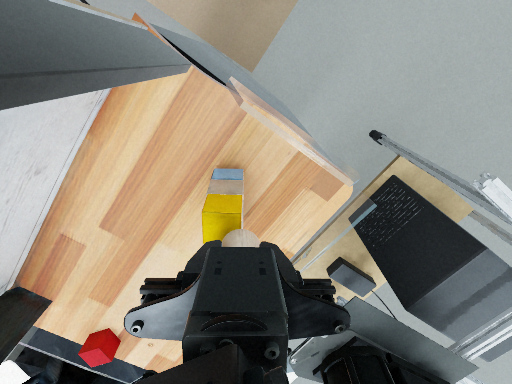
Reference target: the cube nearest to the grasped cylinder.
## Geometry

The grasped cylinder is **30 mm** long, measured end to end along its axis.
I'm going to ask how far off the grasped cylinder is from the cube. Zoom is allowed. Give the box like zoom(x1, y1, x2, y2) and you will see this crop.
zoom(190, 170, 310, 290)
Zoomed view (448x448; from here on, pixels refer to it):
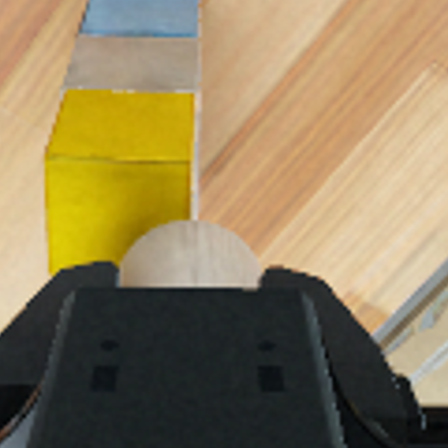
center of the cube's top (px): (117, 221)
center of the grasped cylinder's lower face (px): (190, 288)
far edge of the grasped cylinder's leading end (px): (182, 354)
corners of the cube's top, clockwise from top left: (41, 156), (192, 160), (188, 282), (46, 279)
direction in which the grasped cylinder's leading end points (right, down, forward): [-0.05, -0.25, 0.97]
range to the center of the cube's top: 20.2 cm
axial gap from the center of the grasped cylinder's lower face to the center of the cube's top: 6 mm
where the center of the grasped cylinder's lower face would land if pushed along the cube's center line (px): (190, 268)
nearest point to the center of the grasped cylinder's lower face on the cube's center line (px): (114, 240)
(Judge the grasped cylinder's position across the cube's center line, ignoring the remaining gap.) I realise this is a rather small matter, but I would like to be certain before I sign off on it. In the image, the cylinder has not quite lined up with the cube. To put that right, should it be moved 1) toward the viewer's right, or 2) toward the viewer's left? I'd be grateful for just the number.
2
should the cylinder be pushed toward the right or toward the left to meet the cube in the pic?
toward the left
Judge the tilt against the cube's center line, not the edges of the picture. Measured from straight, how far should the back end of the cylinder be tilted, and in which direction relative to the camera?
11°, away from the camera
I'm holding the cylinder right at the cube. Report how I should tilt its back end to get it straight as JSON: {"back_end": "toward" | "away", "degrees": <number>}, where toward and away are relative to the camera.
{"back_end": "away", "degrees": 11}
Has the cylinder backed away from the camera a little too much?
Yes
